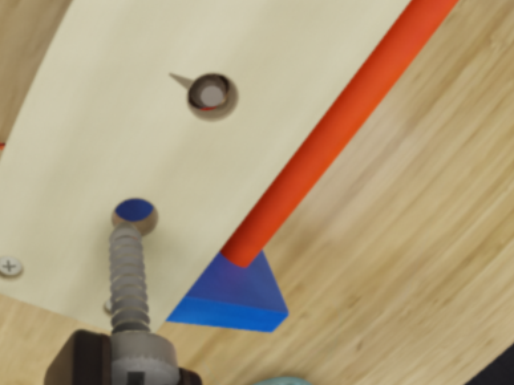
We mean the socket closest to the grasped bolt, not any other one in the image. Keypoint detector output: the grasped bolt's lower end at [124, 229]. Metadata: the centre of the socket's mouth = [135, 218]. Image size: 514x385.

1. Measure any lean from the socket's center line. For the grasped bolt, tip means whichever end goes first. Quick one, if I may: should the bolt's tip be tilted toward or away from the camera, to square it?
Away
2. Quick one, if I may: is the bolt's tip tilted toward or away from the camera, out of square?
Toward
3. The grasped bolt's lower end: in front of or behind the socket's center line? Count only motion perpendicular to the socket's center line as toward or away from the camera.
behind
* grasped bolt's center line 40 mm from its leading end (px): [132, 350]
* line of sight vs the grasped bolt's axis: 42°
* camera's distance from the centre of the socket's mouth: 13.1 cm
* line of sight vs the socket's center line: 31°
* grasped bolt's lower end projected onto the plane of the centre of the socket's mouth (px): [124, 223]
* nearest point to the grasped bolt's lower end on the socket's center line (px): [135, 223]
